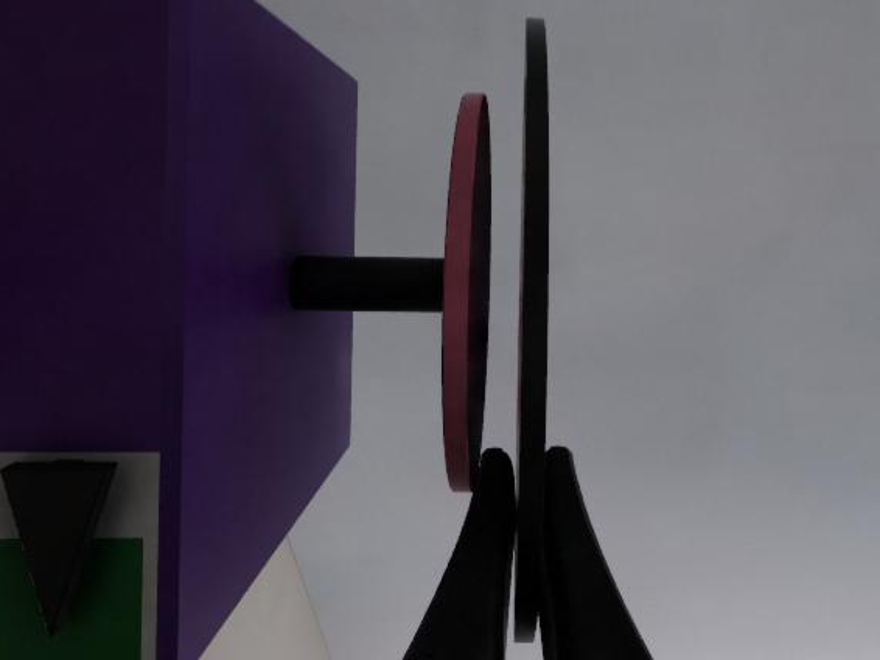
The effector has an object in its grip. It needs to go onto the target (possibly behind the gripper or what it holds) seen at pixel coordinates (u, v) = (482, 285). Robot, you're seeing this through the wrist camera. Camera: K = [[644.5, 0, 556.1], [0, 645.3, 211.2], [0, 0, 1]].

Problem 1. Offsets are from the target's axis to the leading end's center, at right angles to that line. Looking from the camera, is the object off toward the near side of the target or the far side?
Far side
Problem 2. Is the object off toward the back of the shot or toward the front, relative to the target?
Toward the back
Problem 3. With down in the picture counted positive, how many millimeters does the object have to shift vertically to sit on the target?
-5 mm
